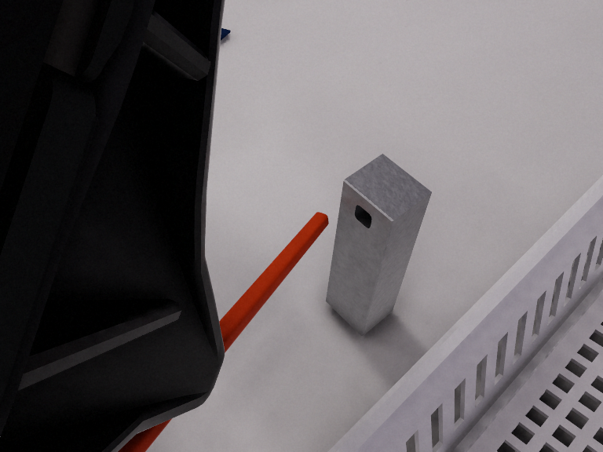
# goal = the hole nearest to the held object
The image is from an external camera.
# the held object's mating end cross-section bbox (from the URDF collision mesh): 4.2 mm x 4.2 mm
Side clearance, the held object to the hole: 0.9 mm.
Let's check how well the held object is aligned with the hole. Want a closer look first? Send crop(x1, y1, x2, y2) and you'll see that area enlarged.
crop(170, 140, 380, 350)
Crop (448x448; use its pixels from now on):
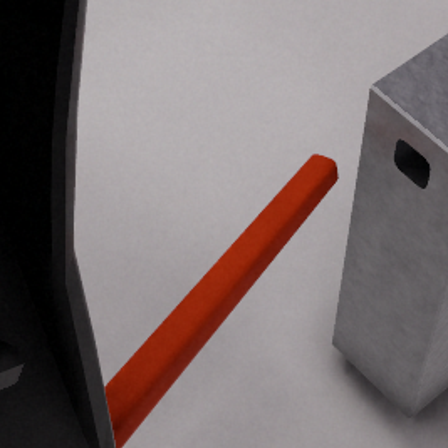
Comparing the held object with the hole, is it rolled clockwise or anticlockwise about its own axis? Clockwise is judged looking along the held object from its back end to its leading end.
Anticlockwise
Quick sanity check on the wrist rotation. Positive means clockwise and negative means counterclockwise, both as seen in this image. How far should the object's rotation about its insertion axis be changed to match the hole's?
13°
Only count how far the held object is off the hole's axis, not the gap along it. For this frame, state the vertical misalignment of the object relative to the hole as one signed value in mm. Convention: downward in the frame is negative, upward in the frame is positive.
+6 mm
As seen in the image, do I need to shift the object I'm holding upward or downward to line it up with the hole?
downward
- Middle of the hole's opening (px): (411, 164)
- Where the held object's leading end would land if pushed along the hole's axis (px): (360, 142)
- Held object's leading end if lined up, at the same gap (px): (377, 188)
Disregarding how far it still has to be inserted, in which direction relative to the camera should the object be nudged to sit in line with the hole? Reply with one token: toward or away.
toward
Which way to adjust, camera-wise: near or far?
Near.
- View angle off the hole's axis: 60°
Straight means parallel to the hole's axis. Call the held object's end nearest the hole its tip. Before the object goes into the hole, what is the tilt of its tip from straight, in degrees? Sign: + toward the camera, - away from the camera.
-10°
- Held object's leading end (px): (326, 165)
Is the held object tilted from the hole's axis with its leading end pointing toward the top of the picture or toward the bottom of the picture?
Up
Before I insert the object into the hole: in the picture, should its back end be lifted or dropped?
Lifted
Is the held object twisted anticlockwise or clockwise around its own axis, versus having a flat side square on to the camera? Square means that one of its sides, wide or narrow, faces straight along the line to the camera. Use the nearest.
Anticlockwise
